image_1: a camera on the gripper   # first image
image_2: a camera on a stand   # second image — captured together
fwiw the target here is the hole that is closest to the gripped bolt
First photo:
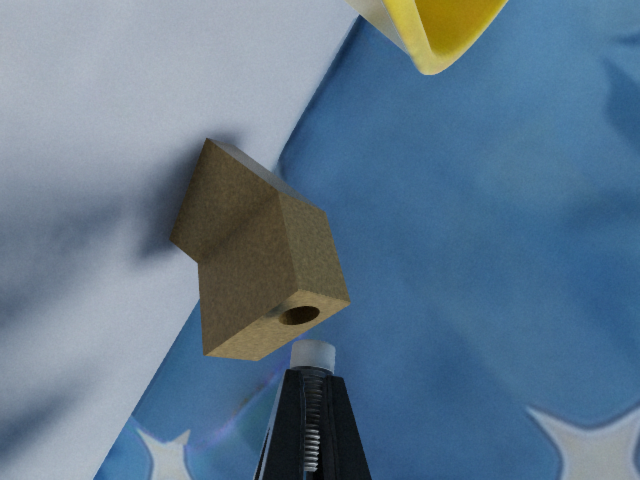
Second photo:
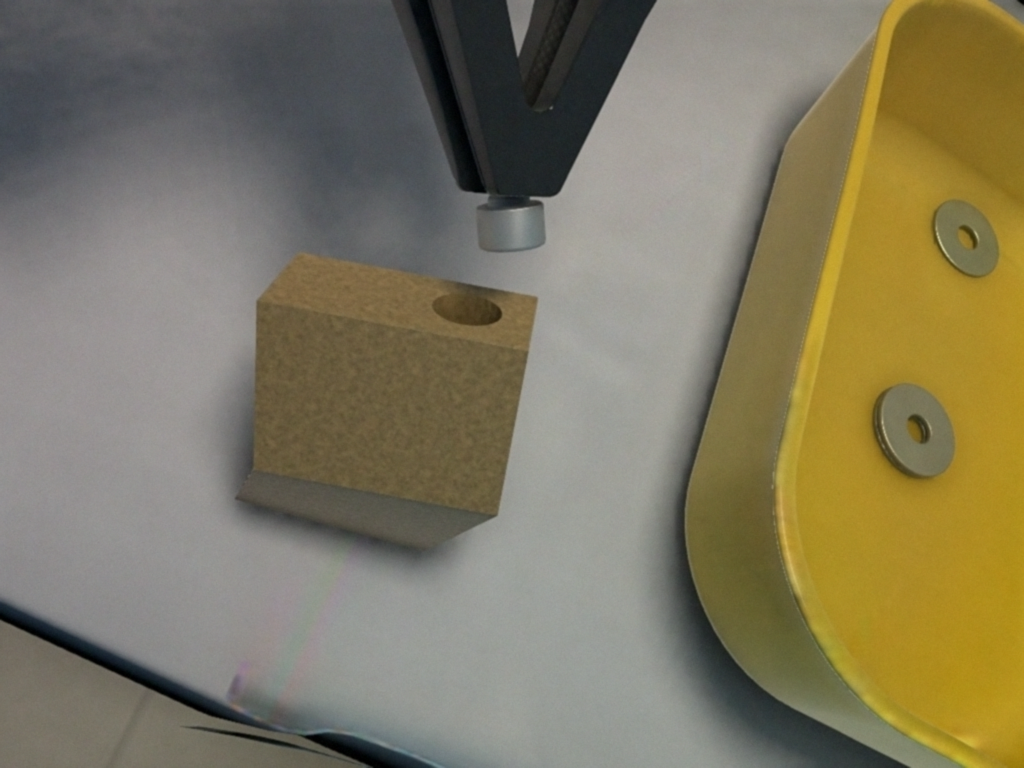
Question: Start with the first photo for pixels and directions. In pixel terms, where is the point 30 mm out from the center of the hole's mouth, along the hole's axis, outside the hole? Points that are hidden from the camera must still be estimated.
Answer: (317, 409)

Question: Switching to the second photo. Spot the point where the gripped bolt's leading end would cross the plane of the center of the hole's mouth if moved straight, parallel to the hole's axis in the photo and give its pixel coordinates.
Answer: (502, 308)

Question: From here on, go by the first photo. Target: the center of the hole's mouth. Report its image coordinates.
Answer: (299, 315)

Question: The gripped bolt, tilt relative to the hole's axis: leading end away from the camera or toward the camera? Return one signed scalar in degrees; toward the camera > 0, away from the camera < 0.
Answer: 3

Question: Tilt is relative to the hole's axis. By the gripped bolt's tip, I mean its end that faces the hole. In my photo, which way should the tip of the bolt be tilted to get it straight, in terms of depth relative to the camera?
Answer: Away from the camera

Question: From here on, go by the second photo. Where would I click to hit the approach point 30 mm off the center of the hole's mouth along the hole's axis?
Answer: (489, 159)

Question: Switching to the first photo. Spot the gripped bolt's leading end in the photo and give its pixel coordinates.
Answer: (314, 345)

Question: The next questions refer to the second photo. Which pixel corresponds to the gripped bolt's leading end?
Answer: (512, 246)

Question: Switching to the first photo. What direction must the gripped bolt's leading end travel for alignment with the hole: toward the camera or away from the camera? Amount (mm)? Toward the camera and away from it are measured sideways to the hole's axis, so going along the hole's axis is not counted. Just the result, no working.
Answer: Away, 7 mm

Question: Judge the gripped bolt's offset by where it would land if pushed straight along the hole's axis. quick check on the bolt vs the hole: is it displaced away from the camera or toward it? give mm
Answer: toward the camera, 7 mm

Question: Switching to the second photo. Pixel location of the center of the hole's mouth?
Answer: (467, 309)

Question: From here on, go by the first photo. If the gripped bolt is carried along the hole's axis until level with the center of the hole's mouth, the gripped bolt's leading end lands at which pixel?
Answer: (305, 305)

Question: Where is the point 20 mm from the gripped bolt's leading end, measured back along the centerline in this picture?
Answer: (307, 416)

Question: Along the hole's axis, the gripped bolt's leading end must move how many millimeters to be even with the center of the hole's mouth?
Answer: 13 mm

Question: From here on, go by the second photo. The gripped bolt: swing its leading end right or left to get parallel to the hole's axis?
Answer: Left

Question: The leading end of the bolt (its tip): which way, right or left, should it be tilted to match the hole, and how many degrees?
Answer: Left, 14°
